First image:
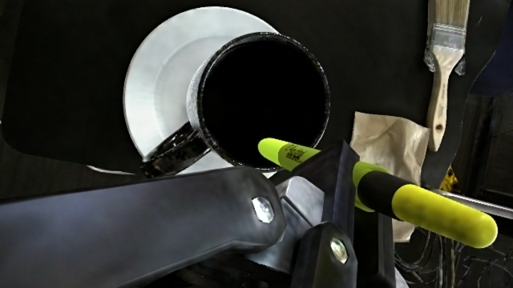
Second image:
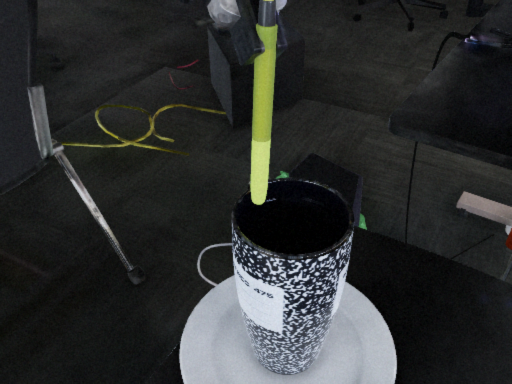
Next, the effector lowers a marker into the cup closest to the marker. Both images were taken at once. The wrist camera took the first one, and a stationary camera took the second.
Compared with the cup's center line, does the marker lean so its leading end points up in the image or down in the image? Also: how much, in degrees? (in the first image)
0°
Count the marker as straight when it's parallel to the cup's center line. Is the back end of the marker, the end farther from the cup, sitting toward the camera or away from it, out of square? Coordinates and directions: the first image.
Toward the camera
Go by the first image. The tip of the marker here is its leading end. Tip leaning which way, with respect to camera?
Away from the camera.
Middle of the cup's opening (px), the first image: (267, 104)
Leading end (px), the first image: (264, 146)
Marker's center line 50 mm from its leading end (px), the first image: (289, 156)
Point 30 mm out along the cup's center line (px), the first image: (286, 104)
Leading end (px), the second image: (258, 201)
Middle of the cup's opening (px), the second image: (292, 213)
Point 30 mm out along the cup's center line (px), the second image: (294, 178)
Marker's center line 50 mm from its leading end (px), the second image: (261, 139)
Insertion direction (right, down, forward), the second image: [0.01, 0.79, 0.61]
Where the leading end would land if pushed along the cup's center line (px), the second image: (258, 204)
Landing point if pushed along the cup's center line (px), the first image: (263, 145)
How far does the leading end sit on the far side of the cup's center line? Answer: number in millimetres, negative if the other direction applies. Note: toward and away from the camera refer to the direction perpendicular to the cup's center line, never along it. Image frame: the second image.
8.2
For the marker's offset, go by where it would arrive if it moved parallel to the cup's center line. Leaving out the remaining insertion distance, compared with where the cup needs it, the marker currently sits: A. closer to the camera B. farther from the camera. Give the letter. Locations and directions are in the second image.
B
